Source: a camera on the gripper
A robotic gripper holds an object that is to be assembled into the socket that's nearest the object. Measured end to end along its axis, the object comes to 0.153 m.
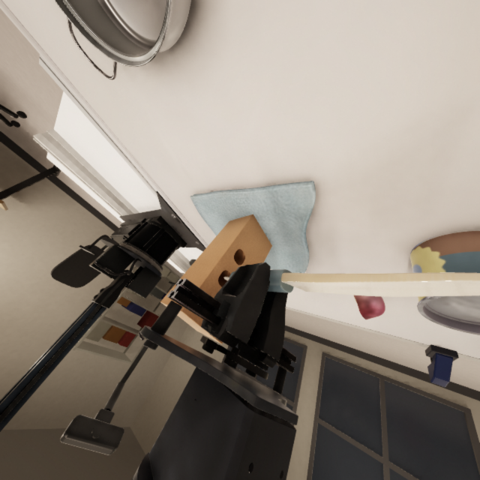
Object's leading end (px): (226, 279)
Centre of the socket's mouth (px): (225, 279)
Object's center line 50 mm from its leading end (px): (264, 279)
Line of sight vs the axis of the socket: 41 degrees
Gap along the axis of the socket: 2 mm
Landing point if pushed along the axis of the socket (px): (225, 279)
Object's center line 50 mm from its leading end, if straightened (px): (271, 283)

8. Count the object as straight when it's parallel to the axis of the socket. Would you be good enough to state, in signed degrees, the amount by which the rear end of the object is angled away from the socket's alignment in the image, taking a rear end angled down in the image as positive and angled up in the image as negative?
-3°

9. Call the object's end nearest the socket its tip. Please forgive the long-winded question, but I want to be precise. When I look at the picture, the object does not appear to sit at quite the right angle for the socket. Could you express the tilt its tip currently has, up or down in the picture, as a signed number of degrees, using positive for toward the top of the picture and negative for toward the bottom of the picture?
-3°

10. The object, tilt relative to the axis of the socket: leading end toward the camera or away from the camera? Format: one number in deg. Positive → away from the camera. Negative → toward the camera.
9

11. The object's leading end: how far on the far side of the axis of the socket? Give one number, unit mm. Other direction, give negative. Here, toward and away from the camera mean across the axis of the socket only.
0
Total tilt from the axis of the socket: 9 degrees
